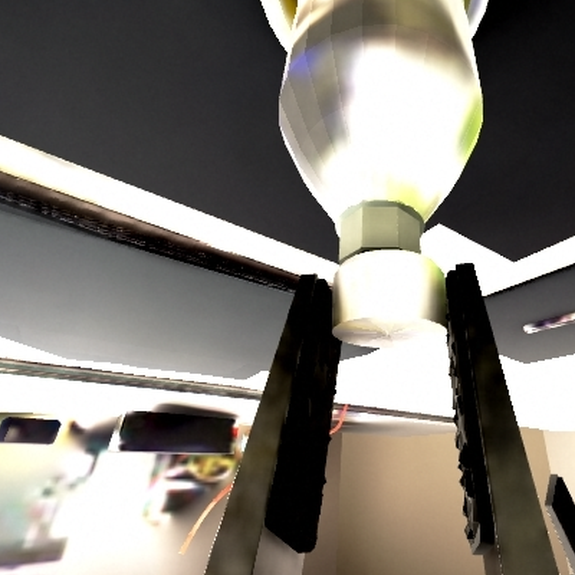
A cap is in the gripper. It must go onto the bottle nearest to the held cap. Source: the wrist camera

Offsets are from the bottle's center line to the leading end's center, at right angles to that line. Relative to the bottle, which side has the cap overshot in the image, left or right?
Right
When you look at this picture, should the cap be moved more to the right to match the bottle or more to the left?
left
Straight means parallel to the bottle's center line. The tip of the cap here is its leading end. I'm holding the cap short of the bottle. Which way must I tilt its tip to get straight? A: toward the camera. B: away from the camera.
B
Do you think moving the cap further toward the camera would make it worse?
Yes
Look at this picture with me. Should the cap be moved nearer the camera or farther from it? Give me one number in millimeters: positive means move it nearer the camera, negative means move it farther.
-3.4 mm
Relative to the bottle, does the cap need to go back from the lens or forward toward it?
Back from the lens, 3.4 mm.
